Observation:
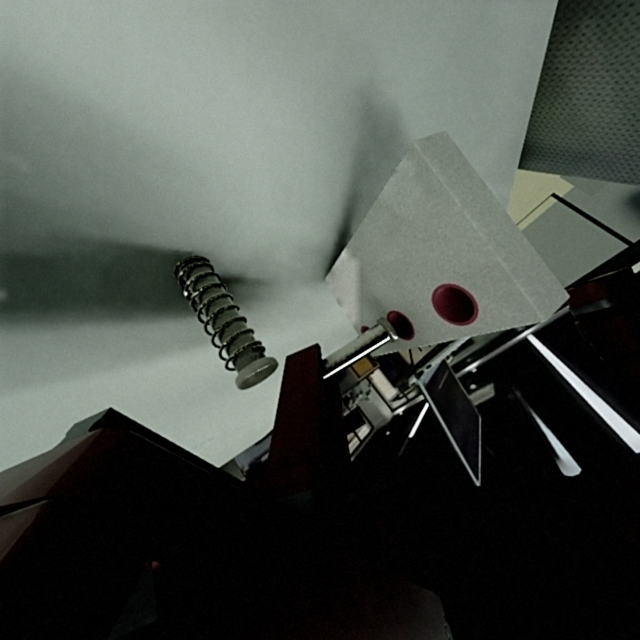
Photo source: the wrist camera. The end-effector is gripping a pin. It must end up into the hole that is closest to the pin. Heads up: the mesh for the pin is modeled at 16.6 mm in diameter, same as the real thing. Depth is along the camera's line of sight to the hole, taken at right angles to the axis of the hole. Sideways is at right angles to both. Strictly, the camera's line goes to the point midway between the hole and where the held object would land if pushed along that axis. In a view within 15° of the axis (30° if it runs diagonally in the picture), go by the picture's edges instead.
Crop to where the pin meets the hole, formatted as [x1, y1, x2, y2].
[320, 290, 450, 420]
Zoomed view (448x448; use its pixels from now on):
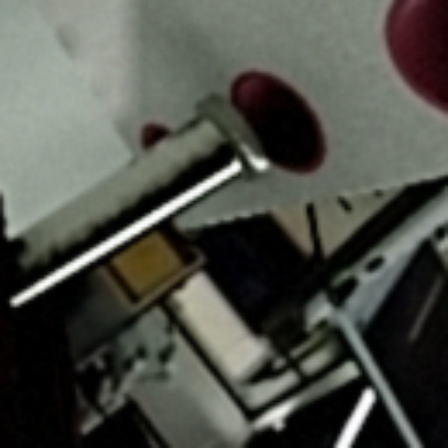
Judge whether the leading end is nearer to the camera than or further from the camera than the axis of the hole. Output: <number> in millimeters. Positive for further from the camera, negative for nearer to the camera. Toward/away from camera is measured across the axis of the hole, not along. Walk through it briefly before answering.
Leading end at (240, 131), hole at (275, 123)
Gap along the axis ≈ 8.0 mm
Pushed straight in, it lands at (272, 108)
Its miss has a component of 7.1 px nearer to the camera
Scale that way ≈ 3.46 px/mm
Offset = 7.1 / 3.46 = 2.1 mm
Answer: -2.1
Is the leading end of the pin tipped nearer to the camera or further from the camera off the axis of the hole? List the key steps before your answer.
If it were straight, the pin would be seen about 57° from end-on
It's seen about 76° from end-on
Its rear end leans 76 - 57 = 19° further from the camera, so its leading end points nearer to the camera
Answer: nearer
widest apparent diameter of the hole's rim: 102 px
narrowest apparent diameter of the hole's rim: 59 px
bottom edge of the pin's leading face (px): (270, 172)
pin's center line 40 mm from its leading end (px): (40, 261)
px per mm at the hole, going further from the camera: 3.4
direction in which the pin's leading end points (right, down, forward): [0.84, -0.54, 0.01]
